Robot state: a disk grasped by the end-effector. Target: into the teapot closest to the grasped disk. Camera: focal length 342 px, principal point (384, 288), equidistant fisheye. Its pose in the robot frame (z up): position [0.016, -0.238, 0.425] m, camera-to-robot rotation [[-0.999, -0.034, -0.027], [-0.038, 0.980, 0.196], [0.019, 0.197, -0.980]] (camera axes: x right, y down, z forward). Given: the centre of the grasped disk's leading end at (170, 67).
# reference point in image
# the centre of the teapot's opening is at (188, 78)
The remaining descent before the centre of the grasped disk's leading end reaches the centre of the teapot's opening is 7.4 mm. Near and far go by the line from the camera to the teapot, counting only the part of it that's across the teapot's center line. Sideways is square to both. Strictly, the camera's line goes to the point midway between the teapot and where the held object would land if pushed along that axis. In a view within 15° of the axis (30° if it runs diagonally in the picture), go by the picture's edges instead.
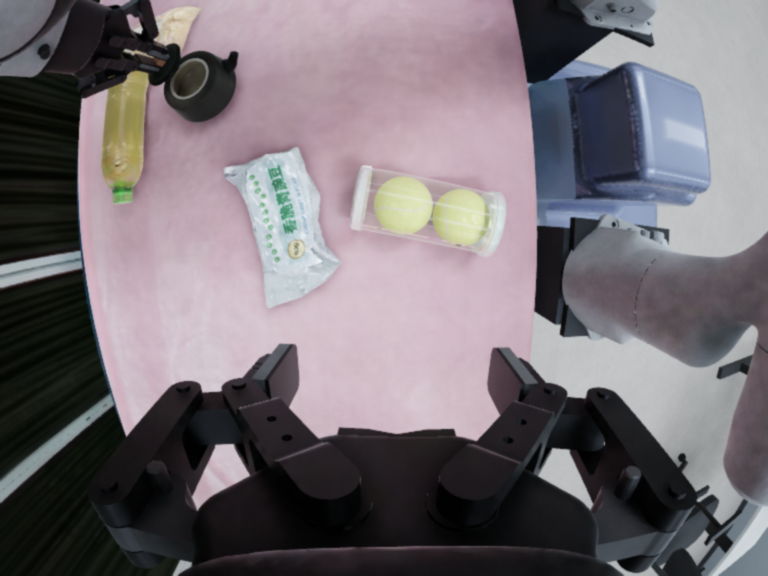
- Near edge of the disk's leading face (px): (176, 72)
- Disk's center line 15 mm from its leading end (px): (161, 63)
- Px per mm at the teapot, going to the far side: 0.6
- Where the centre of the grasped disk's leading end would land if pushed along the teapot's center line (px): (172, 69)

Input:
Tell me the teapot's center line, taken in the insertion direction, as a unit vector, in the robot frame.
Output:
[0.00, 0.00, -1.00]

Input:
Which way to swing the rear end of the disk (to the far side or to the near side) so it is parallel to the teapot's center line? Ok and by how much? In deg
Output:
Near side, 14.3 degrees

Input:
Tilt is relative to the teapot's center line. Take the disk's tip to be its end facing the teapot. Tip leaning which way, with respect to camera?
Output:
Toward the camera.

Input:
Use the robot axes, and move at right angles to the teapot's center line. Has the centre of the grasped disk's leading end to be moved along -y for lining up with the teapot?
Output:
No

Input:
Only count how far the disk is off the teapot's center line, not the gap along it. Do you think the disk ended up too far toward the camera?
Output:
No

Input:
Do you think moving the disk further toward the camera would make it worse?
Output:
No

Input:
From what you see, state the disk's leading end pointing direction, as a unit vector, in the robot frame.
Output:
[-0.26, 0.06, -0.96]
